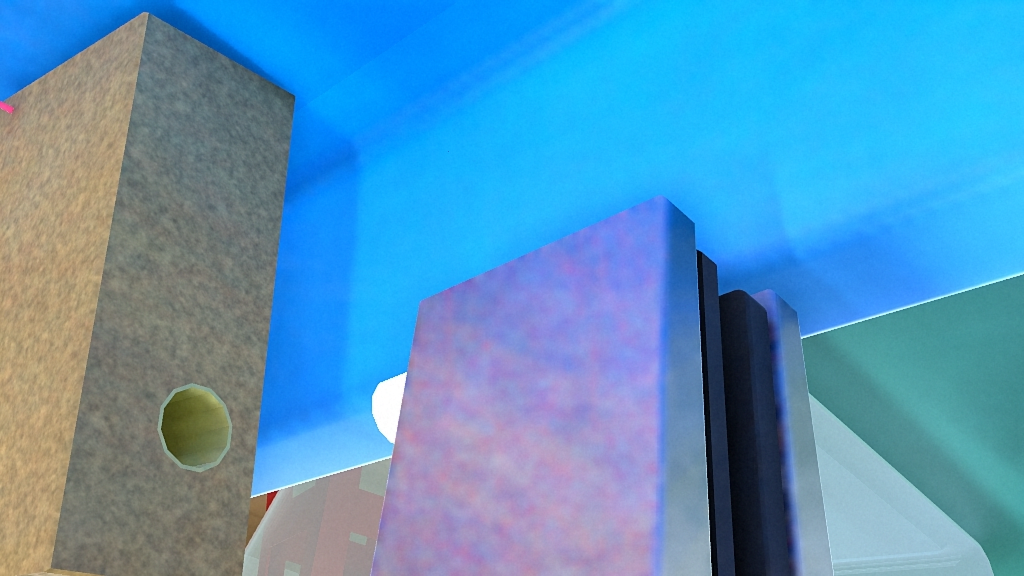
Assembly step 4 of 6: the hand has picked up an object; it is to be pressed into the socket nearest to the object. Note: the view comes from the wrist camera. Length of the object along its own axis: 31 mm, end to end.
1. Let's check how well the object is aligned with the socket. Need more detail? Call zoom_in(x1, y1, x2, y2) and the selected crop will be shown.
zoom_in(110, 156, 530, 576)
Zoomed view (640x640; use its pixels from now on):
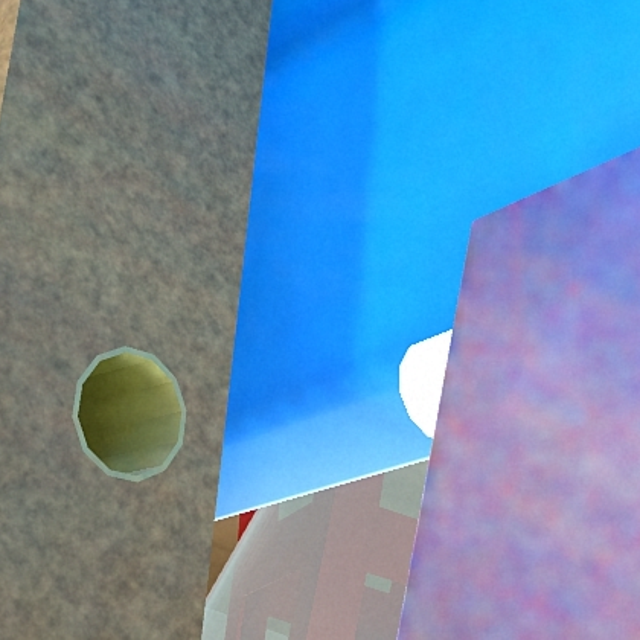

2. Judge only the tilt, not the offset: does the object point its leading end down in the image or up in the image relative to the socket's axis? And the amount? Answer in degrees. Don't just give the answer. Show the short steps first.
Leading end at [437, 390]
10 mm back along its center line: [560, 344]
If it were straight, that would be at [564, 362]
The difference has a component of 18.4 px up in the image
At about 17.62 px/mm, that's 18.4 / 17.62 = 1.0 mm
Its rear end leans asin(1.0 / 10) = 6° that way, so its leading end points down in the image
Answer: 6° down

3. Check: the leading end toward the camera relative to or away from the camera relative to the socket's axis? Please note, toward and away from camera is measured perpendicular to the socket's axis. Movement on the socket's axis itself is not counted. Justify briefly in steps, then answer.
Leading end at [437, 390], socket at [131, 413]
Gap along the axis ≈ 23.3 mm
Pushed straight in, it lands at [192, 444]
Its miss has a component of 53.9 px away from the camera
Scale that way ≈ 12.18 px/mm
Offset = 53.9 / 12.18 = 4.4 mm
Answer: Away

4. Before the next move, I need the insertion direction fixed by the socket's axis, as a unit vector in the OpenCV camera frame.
[-0.78, 0.22, 0.58]

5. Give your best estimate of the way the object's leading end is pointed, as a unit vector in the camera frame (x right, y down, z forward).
[-0.76, 0.32, 0.56]

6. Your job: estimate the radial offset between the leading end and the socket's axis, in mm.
5.3
